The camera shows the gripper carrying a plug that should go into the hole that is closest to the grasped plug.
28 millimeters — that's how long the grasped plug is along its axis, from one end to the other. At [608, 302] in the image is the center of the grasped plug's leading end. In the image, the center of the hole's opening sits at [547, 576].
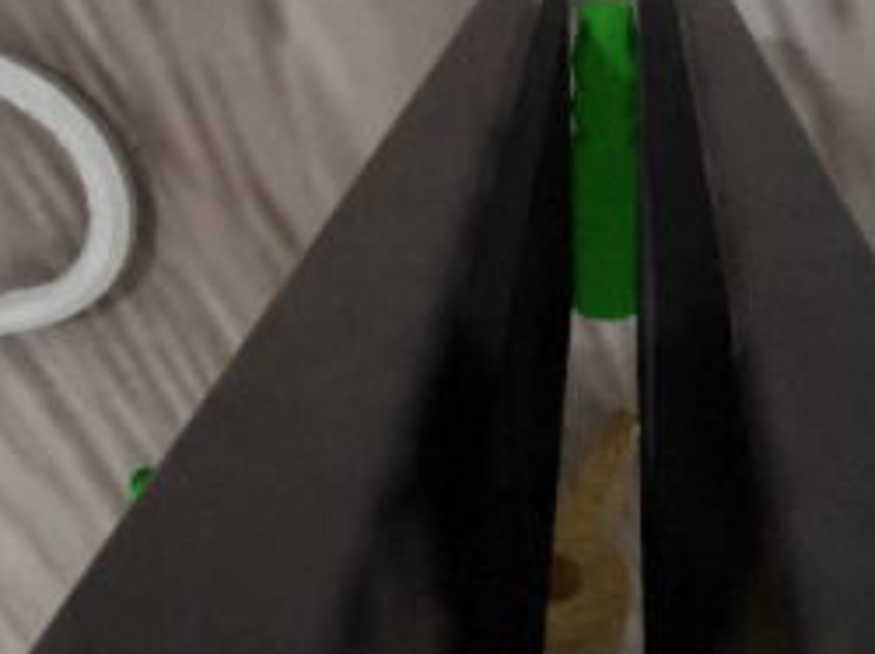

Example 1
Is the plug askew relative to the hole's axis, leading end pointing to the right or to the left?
right
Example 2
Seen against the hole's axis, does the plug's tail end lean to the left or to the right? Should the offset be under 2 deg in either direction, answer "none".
left
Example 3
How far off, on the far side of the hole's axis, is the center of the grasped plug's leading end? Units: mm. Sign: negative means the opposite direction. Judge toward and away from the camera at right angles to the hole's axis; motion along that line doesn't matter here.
0.1
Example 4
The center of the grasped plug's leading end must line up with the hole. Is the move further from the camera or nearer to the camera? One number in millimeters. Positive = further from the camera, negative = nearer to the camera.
-0.1
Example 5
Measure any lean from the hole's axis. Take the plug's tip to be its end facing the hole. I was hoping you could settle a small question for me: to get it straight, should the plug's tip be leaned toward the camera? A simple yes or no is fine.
Yes
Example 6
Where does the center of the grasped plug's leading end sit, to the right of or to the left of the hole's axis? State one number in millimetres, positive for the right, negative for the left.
1.6
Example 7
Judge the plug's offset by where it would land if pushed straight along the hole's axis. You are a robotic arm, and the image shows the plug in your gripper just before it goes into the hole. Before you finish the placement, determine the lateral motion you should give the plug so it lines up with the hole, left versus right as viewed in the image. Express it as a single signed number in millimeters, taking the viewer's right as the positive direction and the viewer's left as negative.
-1.6 mm
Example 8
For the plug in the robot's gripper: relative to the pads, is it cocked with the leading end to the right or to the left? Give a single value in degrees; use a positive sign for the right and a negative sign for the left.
0
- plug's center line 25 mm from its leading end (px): [606, 38]
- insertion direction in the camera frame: [-0.17, 0.92, 0.35]
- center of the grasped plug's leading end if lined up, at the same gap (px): [590, 300]
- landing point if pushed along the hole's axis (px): [563, 577]
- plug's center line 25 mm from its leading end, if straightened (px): [652, 37]
